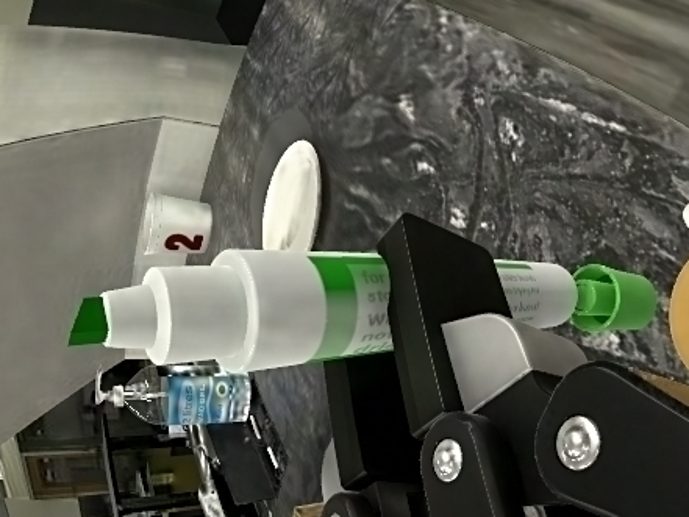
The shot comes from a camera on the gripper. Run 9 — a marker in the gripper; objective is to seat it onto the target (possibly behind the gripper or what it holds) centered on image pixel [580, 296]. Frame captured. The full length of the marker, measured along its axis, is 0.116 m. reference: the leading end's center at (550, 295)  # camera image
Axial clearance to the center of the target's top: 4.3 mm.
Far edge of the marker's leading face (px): (523, 293)
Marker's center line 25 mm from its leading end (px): (498, 297)
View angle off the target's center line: 37°
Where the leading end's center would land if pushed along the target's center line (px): (560, 295)
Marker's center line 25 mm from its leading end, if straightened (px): (481, 289)
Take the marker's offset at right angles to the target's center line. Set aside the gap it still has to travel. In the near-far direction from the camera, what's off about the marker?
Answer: It's too far from the camera.
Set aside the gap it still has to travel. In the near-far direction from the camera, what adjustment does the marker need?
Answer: Move it nearer the camera.
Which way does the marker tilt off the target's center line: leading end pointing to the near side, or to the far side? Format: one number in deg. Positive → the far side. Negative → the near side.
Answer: 12
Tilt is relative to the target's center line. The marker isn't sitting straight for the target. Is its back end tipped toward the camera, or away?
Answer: Toward
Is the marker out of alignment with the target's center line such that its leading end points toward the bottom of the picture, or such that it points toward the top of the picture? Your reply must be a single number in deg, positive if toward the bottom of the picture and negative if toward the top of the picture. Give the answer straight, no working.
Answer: -3
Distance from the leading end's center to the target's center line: 6.9 mm
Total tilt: 12°
